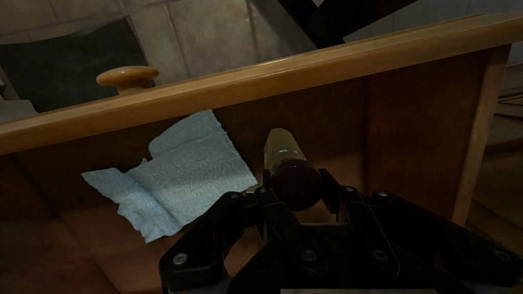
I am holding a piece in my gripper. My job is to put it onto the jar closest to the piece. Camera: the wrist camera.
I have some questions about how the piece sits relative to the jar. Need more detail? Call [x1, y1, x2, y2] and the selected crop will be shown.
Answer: [220, 120, 330, 230]
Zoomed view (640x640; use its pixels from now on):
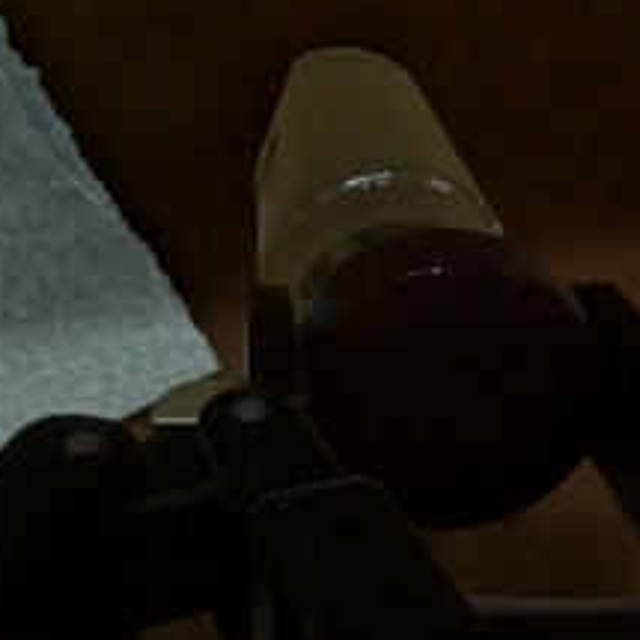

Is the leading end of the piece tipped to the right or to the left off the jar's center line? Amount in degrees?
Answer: 1 degree right

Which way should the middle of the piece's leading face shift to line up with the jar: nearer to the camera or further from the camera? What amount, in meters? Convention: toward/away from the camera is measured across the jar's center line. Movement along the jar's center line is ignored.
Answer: 0.0038 m nearer

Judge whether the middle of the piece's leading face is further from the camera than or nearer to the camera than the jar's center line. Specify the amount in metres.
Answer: 0.0038 m further

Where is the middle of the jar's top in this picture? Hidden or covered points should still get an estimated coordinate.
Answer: (399, 322)

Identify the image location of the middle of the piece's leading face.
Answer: (435, 359)

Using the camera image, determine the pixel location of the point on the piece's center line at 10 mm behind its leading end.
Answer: (448, 398)

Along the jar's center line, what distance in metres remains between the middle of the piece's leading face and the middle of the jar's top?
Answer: 0.0067 m

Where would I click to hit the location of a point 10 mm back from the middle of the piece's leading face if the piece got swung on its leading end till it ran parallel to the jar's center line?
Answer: (448, 397)

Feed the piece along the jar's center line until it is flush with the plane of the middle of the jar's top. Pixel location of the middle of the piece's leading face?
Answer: (427, 336)

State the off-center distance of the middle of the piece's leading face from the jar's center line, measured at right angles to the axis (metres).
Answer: 0.0051
